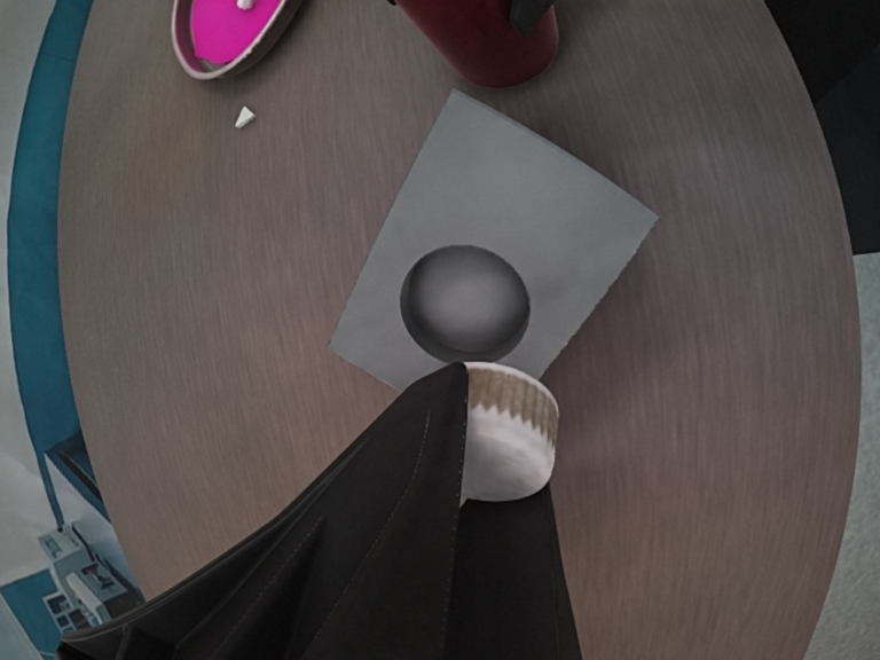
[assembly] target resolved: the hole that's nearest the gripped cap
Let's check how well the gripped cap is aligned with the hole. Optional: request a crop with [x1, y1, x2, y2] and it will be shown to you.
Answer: [370, 190, 690, 510]
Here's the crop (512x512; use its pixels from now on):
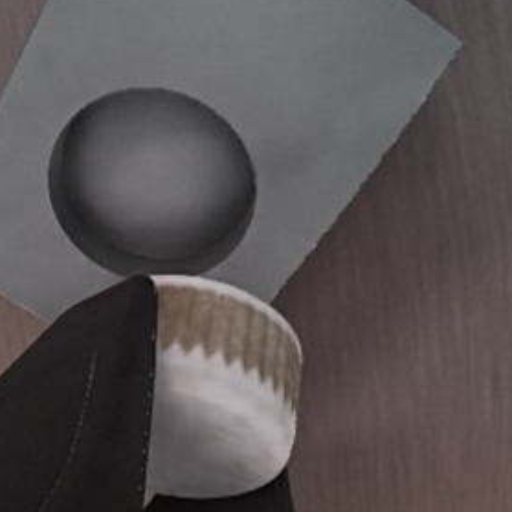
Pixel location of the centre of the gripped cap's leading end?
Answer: [188, 351]
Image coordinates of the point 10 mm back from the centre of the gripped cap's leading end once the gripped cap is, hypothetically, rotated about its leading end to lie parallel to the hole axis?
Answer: [178, 400]
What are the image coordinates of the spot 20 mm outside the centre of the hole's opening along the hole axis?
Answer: [127, 245]
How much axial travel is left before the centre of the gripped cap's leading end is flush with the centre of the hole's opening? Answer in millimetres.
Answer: 31.1 mm
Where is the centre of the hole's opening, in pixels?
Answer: [149, 190]
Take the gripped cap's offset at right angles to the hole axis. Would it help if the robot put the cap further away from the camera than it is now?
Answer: No
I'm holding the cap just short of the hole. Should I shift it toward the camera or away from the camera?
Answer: I should shift it toward the camera.
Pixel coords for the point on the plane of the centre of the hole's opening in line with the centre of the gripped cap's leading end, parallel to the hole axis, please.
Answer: [208, 244]
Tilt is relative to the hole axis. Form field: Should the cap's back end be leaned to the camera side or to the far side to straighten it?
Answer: The back end should be leaned 17° to the camera side.
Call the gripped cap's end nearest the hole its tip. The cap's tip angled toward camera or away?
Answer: toward
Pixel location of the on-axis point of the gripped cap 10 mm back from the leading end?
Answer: [175, 415]
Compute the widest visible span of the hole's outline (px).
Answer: 211
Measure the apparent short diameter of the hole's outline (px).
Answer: 191
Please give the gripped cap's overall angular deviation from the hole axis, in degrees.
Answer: 17
